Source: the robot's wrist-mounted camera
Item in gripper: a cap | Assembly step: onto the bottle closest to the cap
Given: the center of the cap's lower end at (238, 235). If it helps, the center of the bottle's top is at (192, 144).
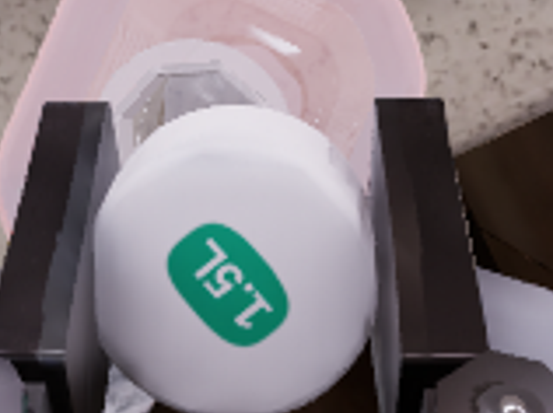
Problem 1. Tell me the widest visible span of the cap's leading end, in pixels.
267

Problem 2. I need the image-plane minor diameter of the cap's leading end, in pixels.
252

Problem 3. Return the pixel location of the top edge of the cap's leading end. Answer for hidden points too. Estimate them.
(238, 102)

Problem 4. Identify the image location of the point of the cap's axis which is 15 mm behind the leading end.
(232, 270)

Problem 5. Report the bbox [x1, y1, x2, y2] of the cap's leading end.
[106, 105, 371, 358]

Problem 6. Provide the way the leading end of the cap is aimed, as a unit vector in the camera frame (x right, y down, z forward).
[0.07, -0.21, 0.97]

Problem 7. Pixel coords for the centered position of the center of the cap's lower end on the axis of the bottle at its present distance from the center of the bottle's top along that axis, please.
(178, 156)

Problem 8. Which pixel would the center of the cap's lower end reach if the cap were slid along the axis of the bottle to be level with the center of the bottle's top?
(241, 209)

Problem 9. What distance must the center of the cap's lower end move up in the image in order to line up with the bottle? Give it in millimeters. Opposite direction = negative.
9

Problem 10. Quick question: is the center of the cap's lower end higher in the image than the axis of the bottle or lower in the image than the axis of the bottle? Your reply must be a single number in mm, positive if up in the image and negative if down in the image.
-9

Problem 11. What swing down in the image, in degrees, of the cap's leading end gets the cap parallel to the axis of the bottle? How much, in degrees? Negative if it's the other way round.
7
